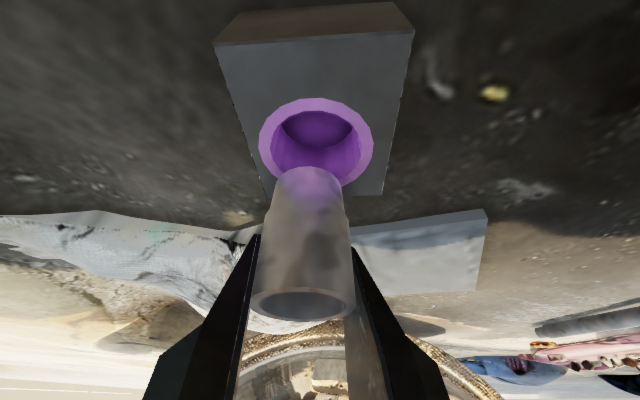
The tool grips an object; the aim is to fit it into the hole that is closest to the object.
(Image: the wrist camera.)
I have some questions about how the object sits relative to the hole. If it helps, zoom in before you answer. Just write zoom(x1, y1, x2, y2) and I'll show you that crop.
zoom(190, 20, 500, 330)
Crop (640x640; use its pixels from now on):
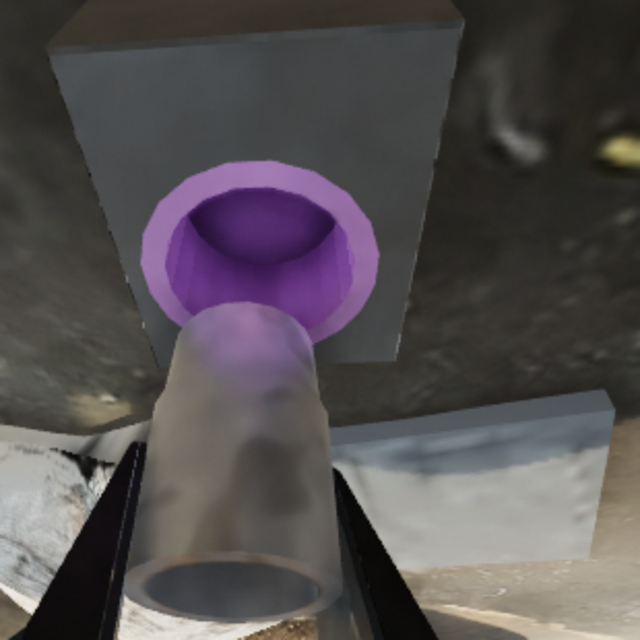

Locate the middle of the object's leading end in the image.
(244, 354)

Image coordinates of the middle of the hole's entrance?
(259, 274)

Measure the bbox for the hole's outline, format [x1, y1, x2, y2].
[164, 186, 354, 339]

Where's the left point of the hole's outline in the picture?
(164, 268)

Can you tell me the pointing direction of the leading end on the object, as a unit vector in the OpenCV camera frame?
[0.01, -0.75, 0.66]

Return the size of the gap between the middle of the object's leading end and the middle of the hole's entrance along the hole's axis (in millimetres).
6.8 mm

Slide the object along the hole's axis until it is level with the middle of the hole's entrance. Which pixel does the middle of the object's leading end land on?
(246, 326)

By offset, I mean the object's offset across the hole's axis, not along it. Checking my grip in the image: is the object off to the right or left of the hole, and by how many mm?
Left, 1.8 mm

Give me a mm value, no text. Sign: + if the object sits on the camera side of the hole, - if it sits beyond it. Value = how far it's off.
-12.3

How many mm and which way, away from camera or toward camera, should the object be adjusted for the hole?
12.3 mm toward the camera.

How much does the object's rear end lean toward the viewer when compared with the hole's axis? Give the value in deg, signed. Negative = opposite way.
1

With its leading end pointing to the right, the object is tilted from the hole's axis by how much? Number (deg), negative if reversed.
-1
